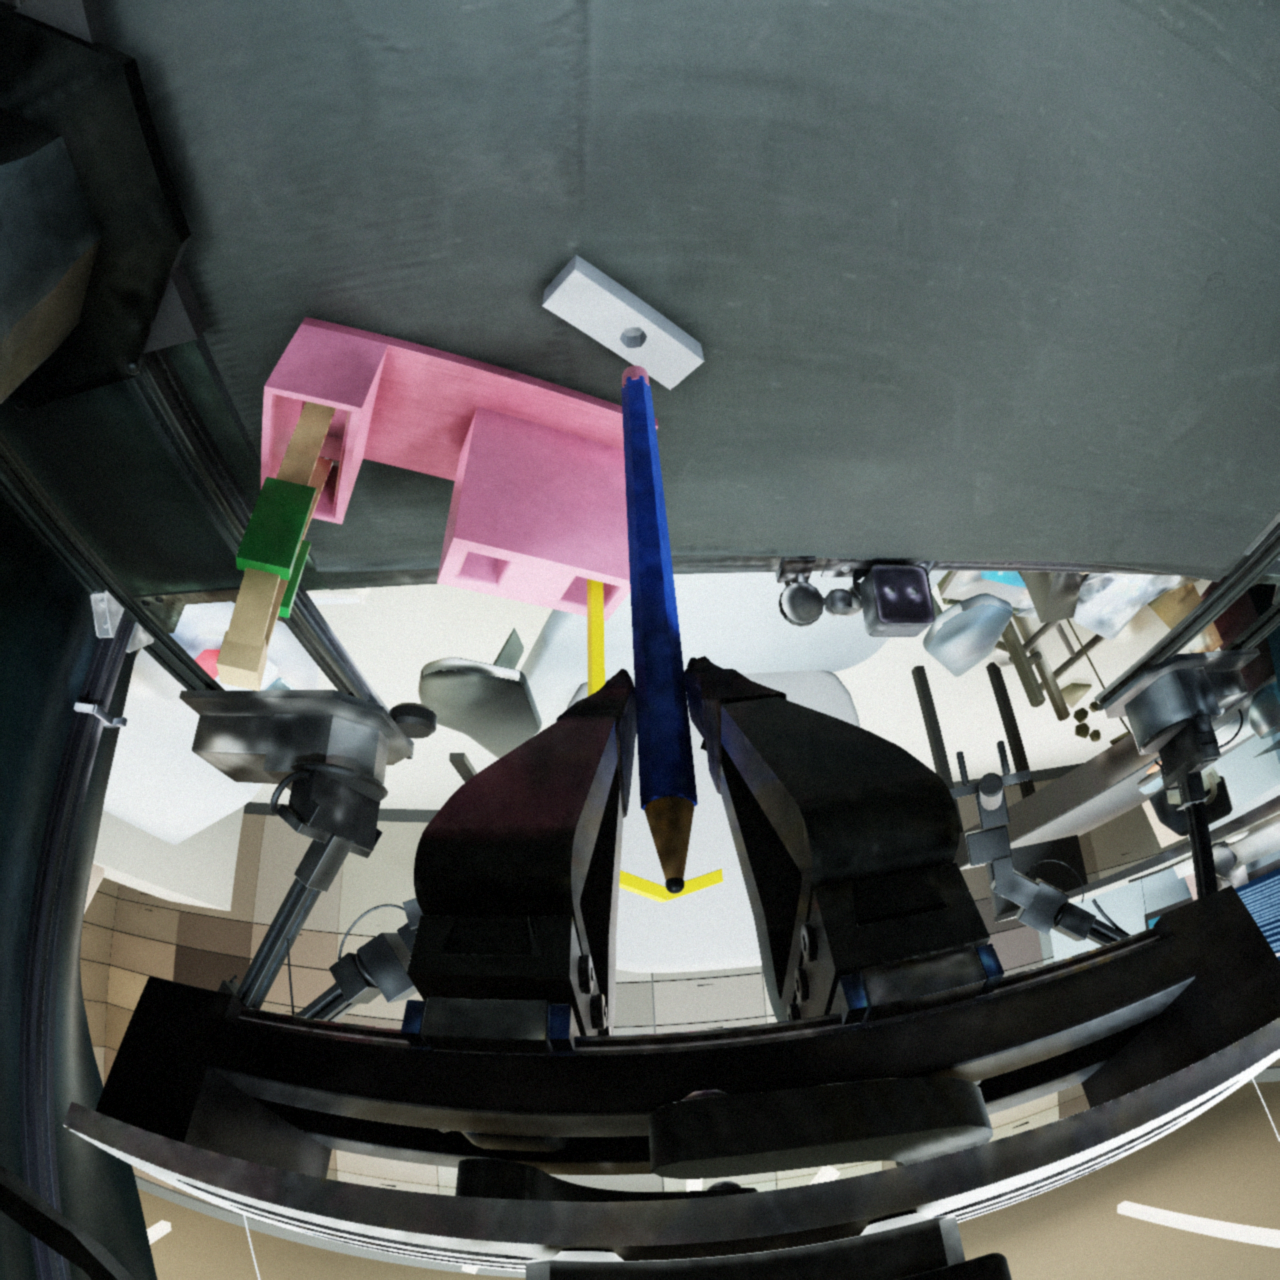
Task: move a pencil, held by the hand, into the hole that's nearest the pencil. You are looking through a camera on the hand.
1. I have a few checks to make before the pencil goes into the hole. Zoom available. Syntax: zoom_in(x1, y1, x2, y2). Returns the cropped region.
zoom_in(560, 260, 710, 410)
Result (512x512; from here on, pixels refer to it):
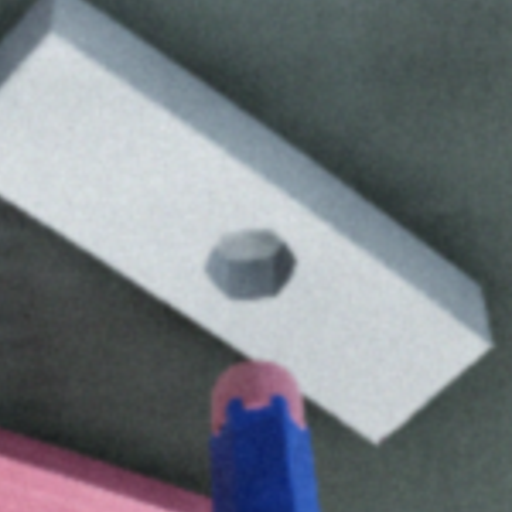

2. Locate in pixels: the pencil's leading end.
x=256, y=396

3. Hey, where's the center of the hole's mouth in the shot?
x=250, y=265

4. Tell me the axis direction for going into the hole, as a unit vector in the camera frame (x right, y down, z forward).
[-0.05, -0.86, 0.52]

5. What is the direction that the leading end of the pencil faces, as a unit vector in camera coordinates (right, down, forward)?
[-0.04, -0.76, 0.65]

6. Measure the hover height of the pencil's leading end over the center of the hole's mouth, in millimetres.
33.6

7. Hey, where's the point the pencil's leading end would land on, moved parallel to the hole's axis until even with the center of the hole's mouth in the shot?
x=245, y=248

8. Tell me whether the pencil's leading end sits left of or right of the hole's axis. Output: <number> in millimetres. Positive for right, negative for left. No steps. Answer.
-0.5

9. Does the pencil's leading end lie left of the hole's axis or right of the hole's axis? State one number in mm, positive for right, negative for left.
-0.5

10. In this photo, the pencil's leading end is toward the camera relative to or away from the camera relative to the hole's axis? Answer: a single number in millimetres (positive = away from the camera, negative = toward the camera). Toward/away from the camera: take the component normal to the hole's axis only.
-2.6

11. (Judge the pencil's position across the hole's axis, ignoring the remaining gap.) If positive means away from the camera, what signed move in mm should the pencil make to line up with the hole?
+2.6 mm

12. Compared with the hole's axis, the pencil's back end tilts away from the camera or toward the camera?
toward

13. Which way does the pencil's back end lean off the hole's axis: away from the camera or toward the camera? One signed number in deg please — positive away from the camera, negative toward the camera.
-10
